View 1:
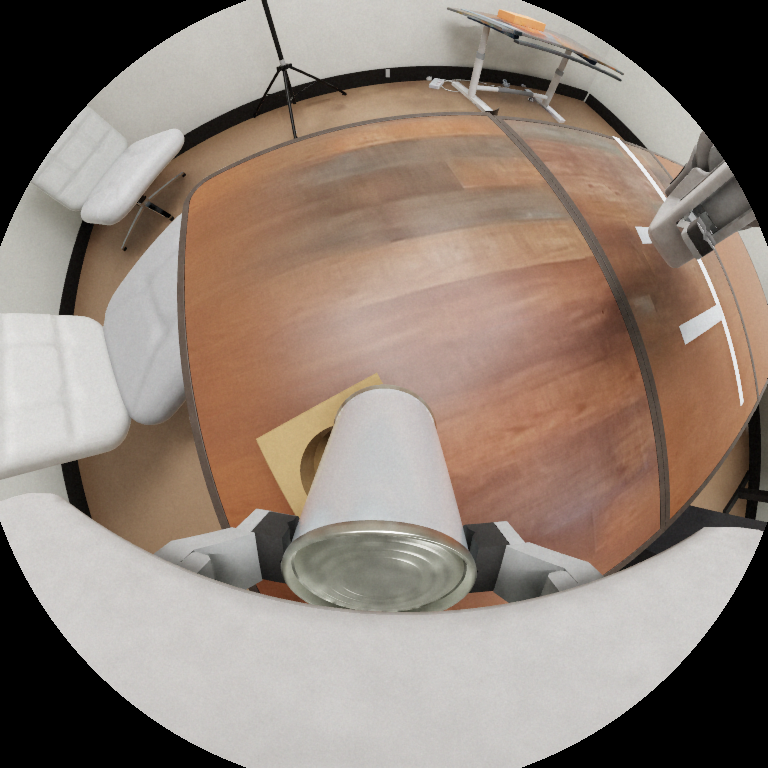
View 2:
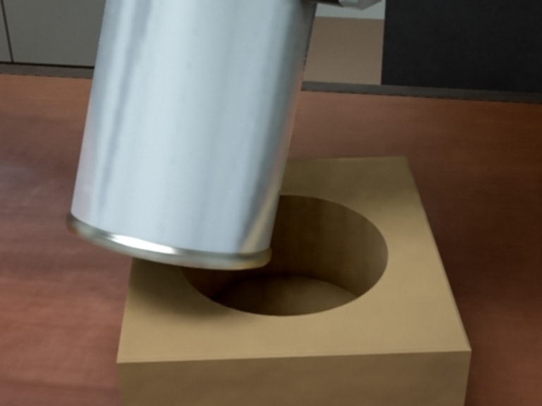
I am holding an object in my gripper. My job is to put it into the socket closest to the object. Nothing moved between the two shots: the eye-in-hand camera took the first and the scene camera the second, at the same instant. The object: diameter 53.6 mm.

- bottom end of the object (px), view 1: [384, 432]
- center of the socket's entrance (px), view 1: [348, 474]
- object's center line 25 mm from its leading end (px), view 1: [383, 460]
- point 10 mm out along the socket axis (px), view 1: [346, 477]
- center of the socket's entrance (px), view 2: [283, 249]
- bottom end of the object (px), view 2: [168, 241]
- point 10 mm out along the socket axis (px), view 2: [283, 219]
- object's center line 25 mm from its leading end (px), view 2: [186, 147]
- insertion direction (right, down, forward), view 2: [0.01, 0.85, 0.53]
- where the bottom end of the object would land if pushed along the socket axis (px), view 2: [172, 279]
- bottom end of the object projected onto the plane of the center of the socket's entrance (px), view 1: [385, 431]
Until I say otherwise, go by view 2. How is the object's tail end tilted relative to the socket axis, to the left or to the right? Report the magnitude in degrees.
13° right
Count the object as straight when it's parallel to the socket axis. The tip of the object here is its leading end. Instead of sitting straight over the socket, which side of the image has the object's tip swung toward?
Left
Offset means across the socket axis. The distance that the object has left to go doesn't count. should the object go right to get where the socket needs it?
yes
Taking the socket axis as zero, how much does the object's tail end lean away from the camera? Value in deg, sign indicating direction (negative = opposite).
+24
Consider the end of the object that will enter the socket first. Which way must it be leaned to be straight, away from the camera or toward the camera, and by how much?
Away from the camera, 24°
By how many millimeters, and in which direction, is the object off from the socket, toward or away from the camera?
11 mm toward the camera
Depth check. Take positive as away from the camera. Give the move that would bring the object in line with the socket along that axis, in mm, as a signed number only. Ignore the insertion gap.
+11
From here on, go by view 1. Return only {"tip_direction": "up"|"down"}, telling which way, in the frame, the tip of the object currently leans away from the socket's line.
{"tip_direction": "up"}
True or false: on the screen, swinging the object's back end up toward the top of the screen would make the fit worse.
False
